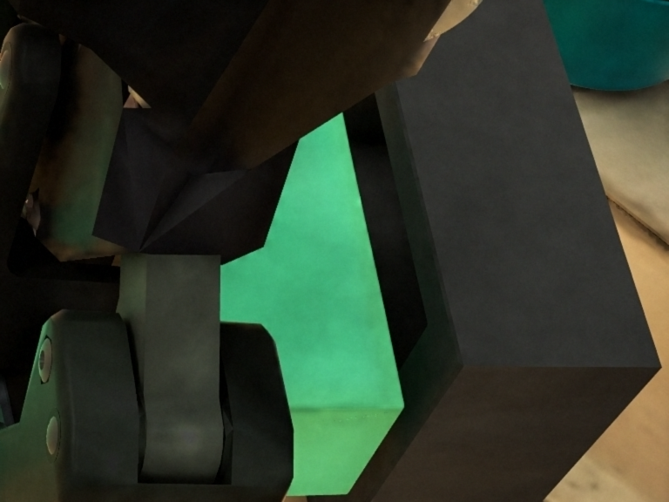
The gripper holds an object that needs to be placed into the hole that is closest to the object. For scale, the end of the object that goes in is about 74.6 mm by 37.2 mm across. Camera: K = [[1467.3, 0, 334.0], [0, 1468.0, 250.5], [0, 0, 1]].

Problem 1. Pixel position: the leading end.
[344, 288]
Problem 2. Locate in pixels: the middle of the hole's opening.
[360, 221]
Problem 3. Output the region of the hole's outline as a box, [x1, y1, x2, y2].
[307, 20, 427, 428]
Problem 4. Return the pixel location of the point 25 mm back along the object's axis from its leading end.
[225, 286]
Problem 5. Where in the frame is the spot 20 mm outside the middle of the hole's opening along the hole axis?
[272, 217]
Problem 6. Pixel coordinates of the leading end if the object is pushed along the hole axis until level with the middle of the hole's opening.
[389, 289]
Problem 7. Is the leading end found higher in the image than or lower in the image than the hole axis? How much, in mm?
Lower, 14.3 mm
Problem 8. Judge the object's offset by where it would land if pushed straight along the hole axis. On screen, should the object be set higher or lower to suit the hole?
higher
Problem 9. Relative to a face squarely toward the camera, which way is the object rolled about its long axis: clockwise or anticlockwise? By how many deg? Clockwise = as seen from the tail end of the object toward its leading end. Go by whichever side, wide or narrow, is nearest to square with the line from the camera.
Anticlockwise, 32.8 degrees
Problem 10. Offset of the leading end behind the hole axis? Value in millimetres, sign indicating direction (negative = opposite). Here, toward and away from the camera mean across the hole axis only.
-19.1
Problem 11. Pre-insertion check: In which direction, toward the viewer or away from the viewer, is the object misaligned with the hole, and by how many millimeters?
Toward the viewer, 19.1 mm
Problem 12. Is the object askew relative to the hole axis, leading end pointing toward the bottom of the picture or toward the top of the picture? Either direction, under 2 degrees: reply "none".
none
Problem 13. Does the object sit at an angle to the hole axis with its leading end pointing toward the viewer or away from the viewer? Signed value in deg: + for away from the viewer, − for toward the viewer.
-0.5
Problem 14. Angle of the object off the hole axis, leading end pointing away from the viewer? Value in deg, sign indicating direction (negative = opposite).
-0.5
